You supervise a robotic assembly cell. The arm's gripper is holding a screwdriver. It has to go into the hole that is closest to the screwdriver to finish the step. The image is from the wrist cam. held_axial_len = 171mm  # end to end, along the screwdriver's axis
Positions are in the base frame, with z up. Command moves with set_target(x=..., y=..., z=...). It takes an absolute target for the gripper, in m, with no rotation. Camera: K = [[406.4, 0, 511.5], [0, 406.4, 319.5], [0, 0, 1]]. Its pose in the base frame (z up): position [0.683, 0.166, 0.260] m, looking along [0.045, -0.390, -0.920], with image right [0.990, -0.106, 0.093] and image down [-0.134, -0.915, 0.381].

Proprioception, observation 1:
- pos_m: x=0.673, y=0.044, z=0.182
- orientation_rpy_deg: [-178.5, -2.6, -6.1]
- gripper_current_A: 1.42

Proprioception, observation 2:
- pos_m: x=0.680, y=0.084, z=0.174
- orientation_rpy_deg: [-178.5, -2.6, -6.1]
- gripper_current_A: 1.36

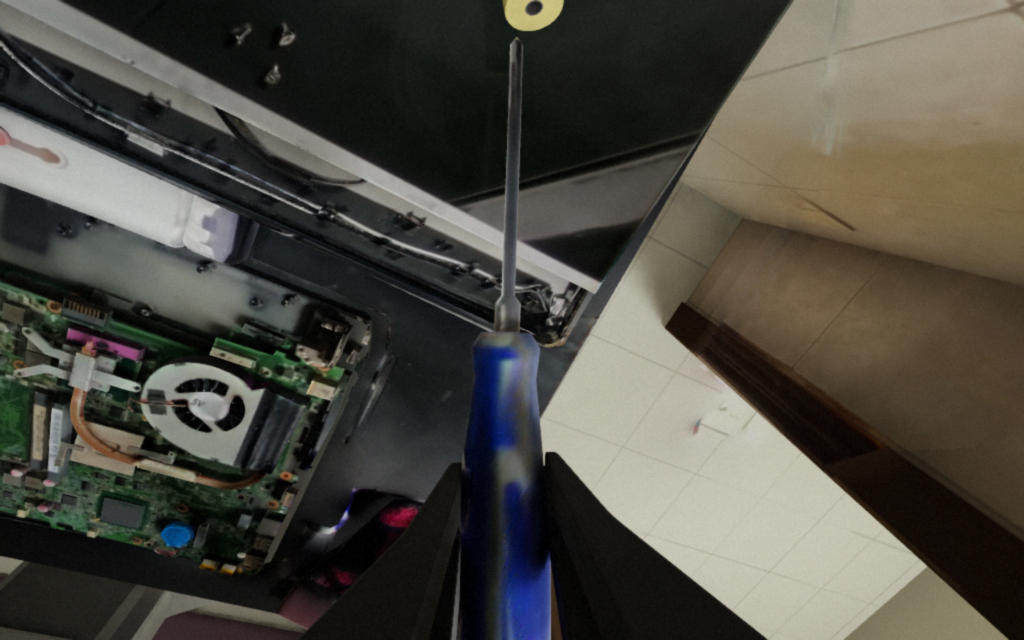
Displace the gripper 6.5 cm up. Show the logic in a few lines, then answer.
Now at x=0.680, y=0.084, z=0.174
Move by x=0.000, y=0.000, z=0.065
x: 0.680 + 0.000 = 0.680
y: 0.084 + 0.000 = 0.084
z: 0.174 + 0.065 = 0.239
Final answer: set_target(x=0.680, y=0.084, z=0.239)
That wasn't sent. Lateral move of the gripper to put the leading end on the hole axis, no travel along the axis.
set_target(x=0.687, y=0.083, z=0.171)
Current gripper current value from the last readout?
1.36 A
